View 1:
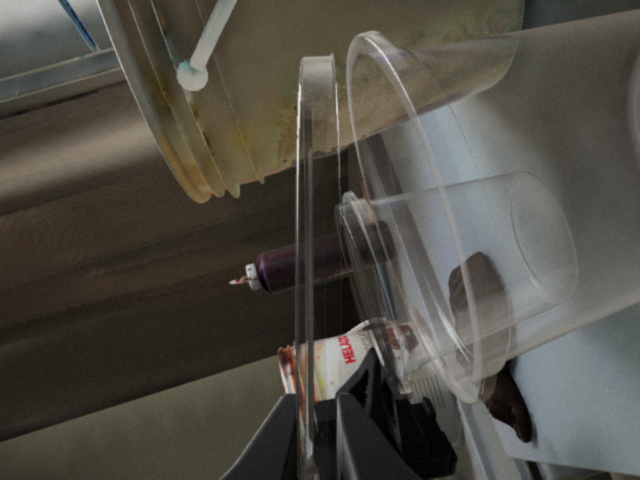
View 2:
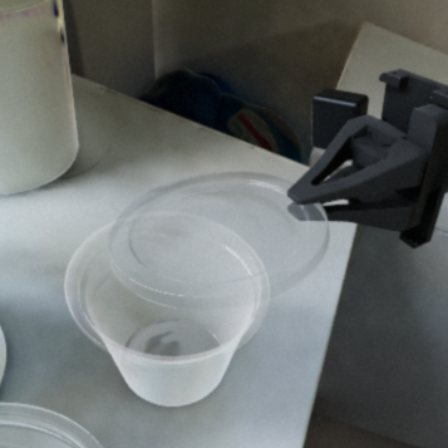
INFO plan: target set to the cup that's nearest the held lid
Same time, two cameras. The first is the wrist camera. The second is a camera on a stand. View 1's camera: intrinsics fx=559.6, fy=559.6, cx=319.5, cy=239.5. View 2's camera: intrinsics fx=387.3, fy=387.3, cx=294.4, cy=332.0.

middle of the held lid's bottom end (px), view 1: [330, 291]

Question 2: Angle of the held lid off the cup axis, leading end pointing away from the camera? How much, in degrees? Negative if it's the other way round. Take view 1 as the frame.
-1

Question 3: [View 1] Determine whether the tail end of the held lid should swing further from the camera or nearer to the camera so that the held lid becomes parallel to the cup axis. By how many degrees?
nearer, 1°
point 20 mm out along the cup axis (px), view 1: [343, 240]
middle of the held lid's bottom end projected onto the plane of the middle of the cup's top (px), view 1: [431, 259]
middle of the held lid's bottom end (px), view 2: [222, 233]
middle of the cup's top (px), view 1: [402, 222]
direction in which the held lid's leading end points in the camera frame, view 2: [0.01, 0.66, 0.75]
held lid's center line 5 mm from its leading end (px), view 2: [220, 226]

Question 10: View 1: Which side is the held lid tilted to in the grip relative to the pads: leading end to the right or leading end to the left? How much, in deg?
right, 90°
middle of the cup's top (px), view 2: [174, 278]

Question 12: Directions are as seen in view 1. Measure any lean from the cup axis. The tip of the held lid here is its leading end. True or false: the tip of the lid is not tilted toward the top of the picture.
True
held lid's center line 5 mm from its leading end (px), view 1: [312, 291]
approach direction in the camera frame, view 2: [-0.25, 0.53, 0.81]
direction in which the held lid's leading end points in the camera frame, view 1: [1.00, 0.00, 0.01]
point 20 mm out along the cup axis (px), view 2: [174, 256]

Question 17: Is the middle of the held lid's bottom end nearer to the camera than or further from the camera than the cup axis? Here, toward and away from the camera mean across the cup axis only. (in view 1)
nearer

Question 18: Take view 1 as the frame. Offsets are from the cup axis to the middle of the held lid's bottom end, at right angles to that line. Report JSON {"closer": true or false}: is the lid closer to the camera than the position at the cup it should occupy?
{"closer": true}
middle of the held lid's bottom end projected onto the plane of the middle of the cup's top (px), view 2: [217, 266]
